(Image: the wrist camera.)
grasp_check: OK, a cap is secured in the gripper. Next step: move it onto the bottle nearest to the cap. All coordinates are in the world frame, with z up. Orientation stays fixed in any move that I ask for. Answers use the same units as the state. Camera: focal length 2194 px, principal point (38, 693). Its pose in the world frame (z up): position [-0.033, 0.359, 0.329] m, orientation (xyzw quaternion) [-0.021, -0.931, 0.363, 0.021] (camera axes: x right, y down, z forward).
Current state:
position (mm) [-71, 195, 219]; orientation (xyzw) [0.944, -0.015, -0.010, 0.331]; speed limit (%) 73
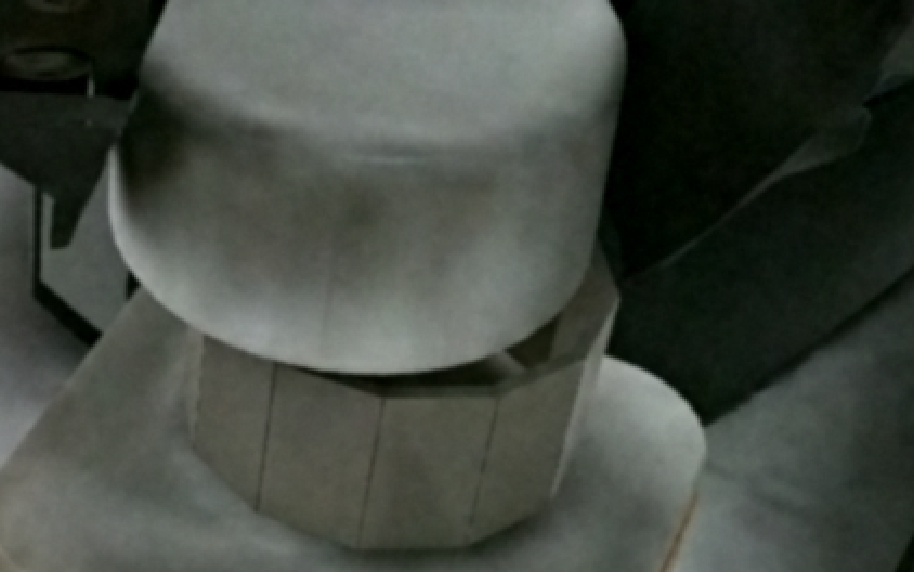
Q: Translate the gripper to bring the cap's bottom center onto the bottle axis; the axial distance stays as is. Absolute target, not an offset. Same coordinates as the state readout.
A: [-76, 198, 219]
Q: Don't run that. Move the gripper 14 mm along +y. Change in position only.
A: [0, 14, 0]
